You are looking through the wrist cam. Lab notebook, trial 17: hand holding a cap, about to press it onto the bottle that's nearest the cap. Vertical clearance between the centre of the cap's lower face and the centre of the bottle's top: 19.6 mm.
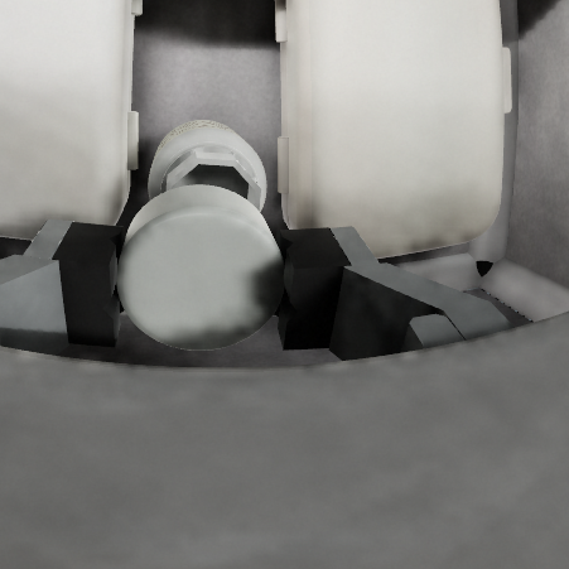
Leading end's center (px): [198, 253]
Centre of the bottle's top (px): [212, 205]
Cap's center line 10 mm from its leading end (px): [200, 276]
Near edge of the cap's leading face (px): [185, 185]
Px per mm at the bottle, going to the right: 4.2
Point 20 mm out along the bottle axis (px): [220, 231]
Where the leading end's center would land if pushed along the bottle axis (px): [195, 224]
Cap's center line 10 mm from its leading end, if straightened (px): [201, 272]

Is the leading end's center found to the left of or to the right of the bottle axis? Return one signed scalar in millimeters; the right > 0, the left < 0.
-4.9

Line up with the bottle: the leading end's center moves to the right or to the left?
Right

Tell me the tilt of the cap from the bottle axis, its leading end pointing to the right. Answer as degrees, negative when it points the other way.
1

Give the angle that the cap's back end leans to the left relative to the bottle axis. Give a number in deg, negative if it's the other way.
1

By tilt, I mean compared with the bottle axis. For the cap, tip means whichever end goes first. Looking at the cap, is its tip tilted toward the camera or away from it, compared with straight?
toward

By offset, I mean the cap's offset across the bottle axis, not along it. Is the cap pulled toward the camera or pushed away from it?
pushed

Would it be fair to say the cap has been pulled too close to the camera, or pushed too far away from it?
pushed
